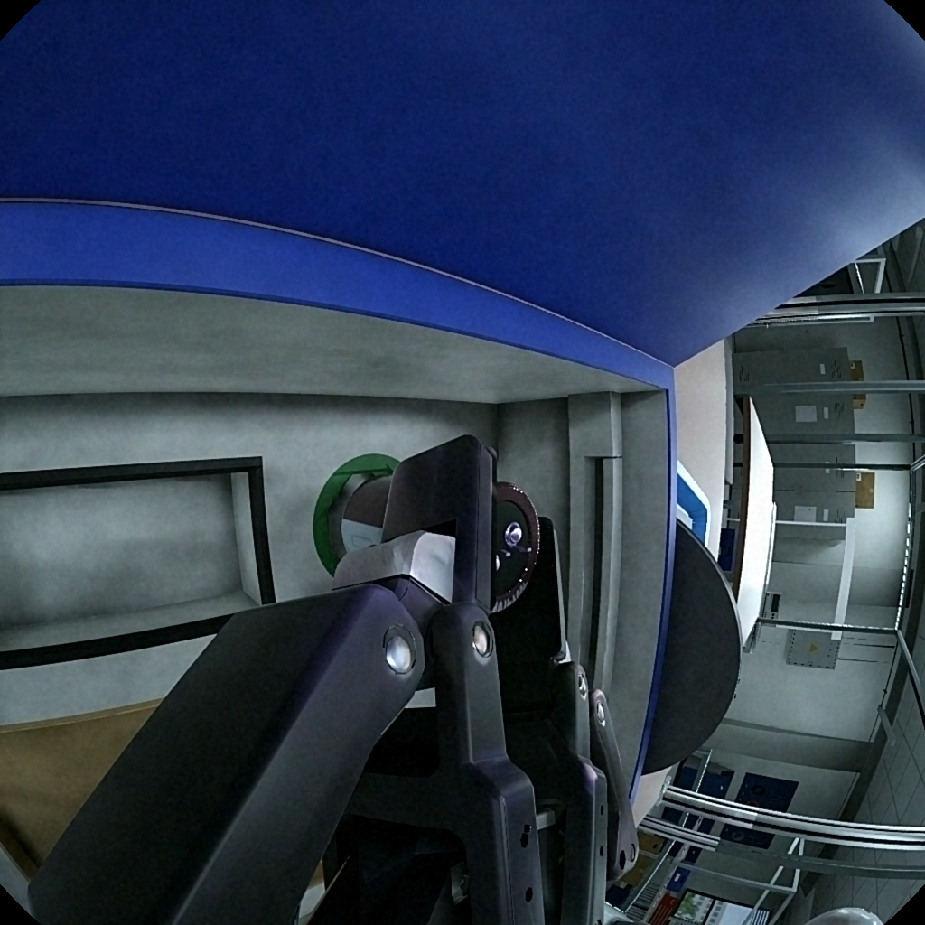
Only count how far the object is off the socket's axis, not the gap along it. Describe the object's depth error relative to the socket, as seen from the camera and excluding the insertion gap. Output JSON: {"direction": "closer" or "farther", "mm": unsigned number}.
{"direction": "closer", "mm": 1.8}
